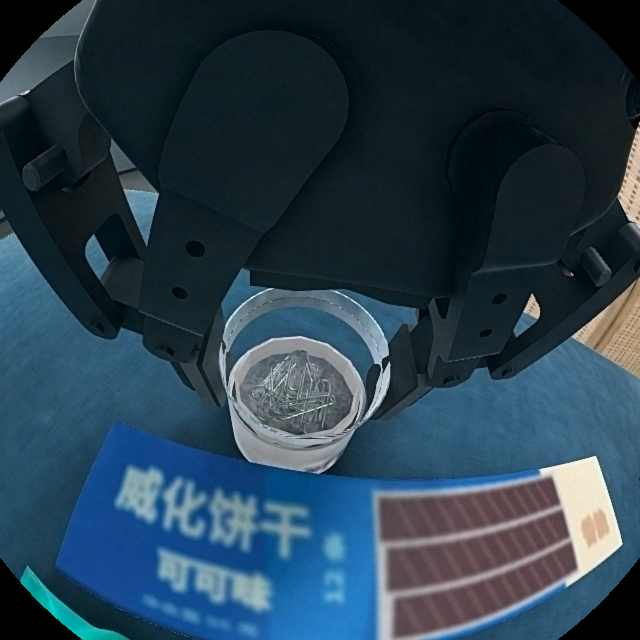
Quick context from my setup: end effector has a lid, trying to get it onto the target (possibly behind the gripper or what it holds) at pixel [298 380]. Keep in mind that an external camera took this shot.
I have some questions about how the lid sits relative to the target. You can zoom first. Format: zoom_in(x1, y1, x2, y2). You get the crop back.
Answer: zoom_in(180, 240, 450, 510)
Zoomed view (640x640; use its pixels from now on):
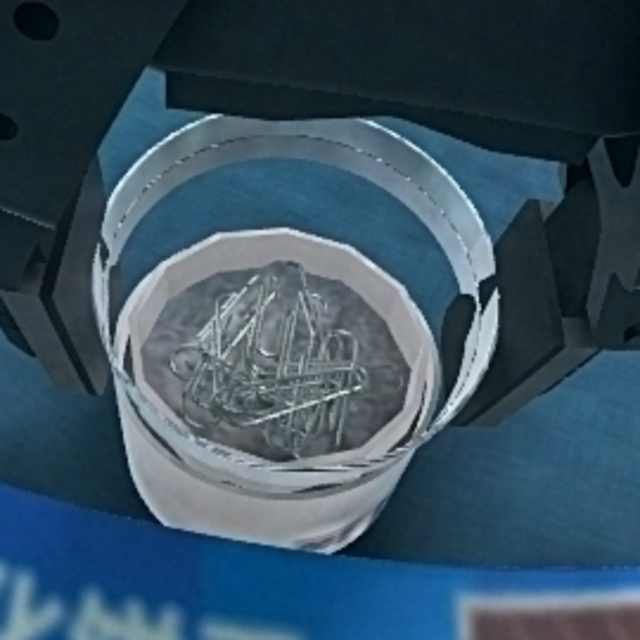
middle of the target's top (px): [281, 332]
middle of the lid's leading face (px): [292, 303]
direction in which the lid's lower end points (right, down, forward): [-0.17, 0.57, 0.80]
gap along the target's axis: 7.7 mm
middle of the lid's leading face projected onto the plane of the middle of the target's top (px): [286, 333]
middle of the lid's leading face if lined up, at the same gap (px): [286, 302]
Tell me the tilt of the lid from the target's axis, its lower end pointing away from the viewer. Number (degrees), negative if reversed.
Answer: 15
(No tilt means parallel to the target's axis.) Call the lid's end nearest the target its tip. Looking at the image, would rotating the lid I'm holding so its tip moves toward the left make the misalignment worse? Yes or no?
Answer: Yes
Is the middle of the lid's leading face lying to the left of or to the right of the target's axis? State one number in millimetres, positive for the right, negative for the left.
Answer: 0.8
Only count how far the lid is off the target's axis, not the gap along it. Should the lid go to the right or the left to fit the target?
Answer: It should go to the left.
